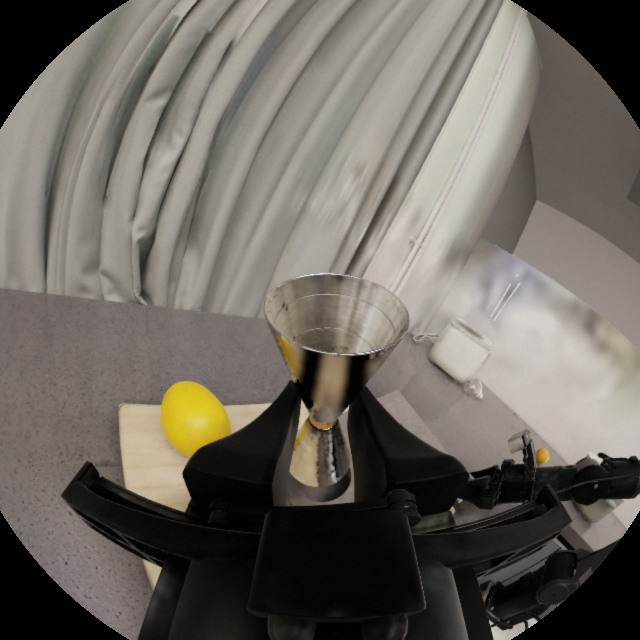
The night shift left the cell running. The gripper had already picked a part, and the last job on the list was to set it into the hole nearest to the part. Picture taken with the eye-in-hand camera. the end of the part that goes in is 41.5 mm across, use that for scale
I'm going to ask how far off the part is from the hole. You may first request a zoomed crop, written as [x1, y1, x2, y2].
[150, 290, 430, 570]
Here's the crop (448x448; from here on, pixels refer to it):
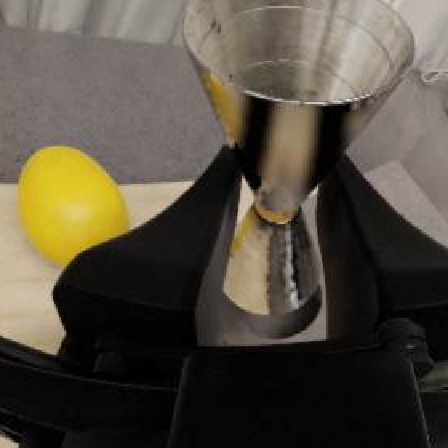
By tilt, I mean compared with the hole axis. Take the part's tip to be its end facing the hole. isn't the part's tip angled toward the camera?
no
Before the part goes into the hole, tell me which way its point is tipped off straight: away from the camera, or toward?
Away
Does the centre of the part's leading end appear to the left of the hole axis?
No
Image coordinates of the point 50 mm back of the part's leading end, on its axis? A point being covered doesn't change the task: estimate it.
(277, 201)
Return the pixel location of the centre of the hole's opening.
(277, 298)
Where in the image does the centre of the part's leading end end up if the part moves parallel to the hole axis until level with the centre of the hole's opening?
(281, 299)
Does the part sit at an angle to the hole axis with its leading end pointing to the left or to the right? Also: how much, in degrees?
Left, 11 degrees
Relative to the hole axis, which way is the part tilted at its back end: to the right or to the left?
Right
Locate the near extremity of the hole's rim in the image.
(292, 336)
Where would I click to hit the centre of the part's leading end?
(268, 267)
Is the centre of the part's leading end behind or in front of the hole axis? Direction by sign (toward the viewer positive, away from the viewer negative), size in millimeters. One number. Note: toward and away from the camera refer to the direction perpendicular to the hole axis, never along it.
1.4
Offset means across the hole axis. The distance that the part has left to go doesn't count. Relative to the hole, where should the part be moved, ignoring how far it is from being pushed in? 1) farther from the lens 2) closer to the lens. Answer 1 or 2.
1
